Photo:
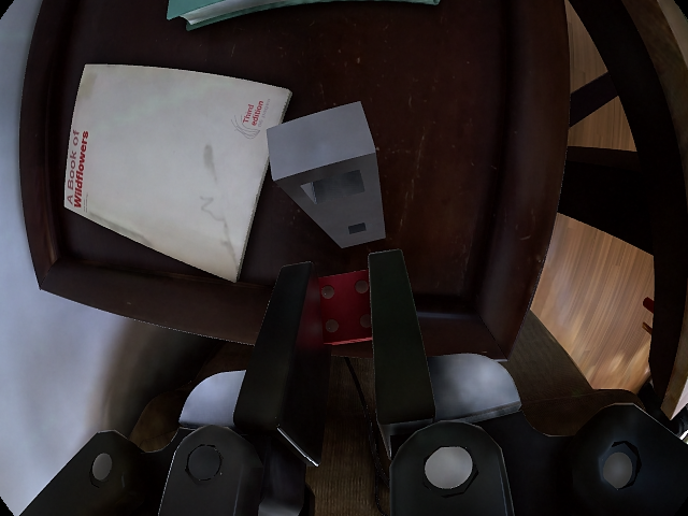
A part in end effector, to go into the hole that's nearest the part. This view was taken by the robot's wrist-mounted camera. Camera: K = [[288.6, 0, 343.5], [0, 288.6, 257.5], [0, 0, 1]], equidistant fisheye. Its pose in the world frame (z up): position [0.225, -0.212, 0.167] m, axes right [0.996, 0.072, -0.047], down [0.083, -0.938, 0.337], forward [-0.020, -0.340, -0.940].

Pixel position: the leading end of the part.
(347, 280)
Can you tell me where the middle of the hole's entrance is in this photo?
(335, 188)
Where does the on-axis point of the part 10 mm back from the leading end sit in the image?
(353, 321)
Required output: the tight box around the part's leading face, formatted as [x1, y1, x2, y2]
[310, 267, 379, 291]
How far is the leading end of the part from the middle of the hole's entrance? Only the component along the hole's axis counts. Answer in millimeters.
26.1 mm
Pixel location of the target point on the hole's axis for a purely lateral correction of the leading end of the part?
(355, 280)
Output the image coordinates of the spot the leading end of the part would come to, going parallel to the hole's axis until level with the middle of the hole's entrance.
(327, 184)
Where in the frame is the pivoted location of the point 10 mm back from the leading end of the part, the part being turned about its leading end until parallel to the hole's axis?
(356, 320)
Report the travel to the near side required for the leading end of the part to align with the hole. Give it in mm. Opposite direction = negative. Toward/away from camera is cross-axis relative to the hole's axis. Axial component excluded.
-4.0
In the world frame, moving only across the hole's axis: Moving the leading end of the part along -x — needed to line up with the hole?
No
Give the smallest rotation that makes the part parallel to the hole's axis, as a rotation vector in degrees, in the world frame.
[9, 5, 3]
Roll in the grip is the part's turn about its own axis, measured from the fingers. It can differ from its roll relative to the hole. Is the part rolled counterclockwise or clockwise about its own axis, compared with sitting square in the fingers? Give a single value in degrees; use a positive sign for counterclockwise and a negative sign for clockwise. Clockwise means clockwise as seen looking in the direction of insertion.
0
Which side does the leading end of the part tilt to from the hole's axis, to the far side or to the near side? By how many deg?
9° to the far side
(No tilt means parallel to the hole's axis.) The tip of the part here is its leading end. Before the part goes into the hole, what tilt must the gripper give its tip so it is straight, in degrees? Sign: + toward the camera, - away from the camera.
+9°
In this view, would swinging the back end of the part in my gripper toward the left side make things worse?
Yes
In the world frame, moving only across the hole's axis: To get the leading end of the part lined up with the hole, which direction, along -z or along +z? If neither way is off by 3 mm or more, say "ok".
-z
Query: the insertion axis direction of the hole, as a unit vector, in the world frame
[-0.29, 0.83, -0.47]
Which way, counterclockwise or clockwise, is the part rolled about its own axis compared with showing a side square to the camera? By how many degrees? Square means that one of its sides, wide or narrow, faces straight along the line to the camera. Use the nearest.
8° counterclockwise
